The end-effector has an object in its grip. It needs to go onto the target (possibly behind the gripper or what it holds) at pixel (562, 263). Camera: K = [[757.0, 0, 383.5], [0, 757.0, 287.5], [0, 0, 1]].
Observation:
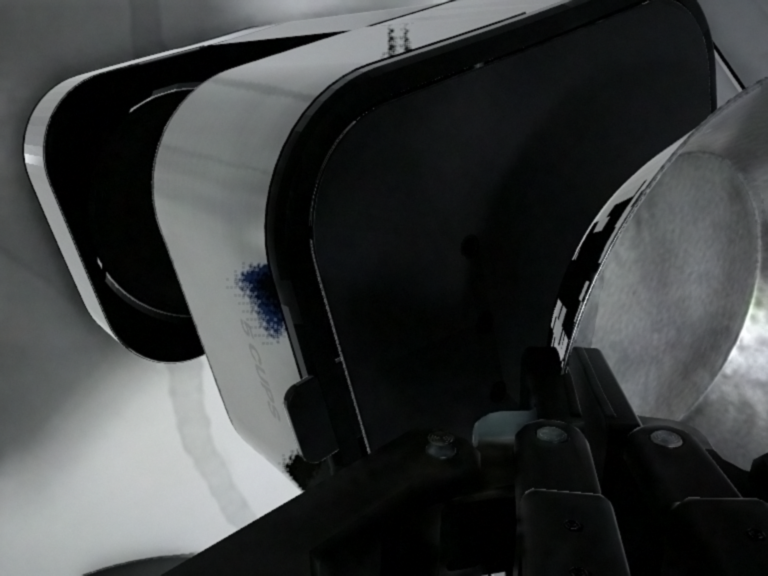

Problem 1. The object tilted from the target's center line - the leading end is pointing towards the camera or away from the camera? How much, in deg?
0.5 deg away
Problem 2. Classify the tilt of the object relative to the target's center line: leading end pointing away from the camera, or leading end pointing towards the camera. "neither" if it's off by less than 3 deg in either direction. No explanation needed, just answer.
neither
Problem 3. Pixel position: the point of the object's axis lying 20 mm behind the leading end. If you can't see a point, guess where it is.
[722, 331]
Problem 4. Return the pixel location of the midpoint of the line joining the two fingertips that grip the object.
[556, 388]
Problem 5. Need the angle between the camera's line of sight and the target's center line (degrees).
51.9
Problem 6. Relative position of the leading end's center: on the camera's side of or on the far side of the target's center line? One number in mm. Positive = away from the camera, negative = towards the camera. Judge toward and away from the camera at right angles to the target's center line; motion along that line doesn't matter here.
18.0
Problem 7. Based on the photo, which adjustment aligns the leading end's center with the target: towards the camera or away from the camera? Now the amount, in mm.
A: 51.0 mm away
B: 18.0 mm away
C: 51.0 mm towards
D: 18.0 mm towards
D
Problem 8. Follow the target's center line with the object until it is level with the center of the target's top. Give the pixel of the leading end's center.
[595, 291]
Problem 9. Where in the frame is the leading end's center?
[656, 306]
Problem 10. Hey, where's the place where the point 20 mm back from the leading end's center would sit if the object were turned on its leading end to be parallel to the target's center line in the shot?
[725, 323]
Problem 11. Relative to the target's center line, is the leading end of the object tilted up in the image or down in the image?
Up
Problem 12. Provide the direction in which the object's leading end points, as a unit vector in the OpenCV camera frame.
[-0.57, -0.30, 0.76]
